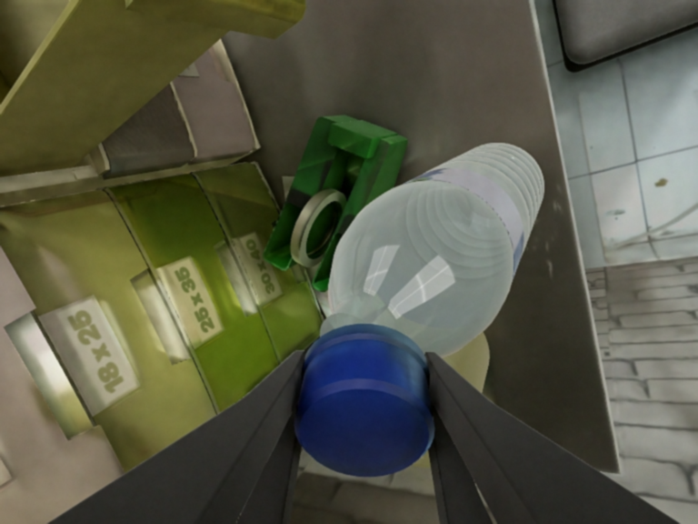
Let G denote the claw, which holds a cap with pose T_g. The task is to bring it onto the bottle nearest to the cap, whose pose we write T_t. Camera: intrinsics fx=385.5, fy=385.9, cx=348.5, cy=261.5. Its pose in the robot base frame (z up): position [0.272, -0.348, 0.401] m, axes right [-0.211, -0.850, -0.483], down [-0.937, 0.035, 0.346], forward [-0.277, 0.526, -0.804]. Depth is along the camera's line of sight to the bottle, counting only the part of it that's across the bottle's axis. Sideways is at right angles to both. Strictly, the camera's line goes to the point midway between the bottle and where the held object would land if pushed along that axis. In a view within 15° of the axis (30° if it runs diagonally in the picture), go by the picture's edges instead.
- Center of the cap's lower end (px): (365, 374)
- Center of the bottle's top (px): (349, 345)
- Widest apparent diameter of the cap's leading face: 126 px
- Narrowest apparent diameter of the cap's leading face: 94 px
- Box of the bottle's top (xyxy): [319, 313, 382, 376]
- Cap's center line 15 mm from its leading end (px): (364, 418)
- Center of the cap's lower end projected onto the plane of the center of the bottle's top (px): (397, 332)
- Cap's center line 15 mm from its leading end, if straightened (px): (338, 409)
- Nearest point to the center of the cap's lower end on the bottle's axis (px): (313, 385)
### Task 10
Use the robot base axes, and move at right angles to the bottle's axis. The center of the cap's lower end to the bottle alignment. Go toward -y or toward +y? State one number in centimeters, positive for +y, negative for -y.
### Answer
+2.03
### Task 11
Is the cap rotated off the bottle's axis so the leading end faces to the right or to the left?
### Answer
Left
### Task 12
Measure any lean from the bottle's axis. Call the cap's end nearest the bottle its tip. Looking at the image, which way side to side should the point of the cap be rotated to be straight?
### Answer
Right
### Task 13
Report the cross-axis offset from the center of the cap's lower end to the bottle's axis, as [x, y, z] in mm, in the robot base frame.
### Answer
[-6.6, 20.3, 0.0]
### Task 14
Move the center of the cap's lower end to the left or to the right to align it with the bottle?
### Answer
Left
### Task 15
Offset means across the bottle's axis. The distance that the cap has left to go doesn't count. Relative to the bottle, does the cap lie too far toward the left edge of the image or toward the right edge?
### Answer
It lies too far toward the right edge.
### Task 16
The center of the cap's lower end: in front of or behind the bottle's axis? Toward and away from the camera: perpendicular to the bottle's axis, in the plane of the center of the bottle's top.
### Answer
In front
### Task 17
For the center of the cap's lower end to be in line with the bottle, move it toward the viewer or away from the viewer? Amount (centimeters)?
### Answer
1.90 cm away
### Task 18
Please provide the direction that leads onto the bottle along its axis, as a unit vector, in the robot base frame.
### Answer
[0.00, 0.00, -1.00]
